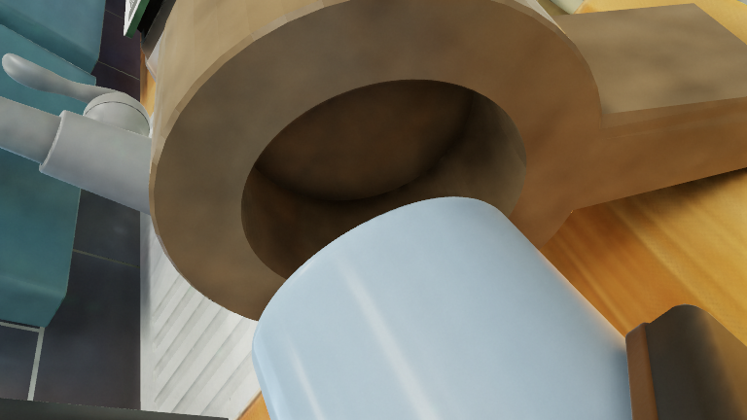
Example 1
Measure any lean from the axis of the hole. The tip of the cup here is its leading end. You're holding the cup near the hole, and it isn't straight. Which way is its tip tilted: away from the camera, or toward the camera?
toward
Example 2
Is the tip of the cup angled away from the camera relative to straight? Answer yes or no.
no
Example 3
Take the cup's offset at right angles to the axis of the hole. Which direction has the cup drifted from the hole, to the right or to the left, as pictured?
It has drifted to the left.
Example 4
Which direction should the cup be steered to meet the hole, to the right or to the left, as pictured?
It should be steered to the right.
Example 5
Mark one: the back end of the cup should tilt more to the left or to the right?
left
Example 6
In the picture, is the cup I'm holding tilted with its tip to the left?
Yes
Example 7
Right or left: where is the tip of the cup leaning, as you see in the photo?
left
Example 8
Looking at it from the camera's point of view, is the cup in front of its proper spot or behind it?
behind
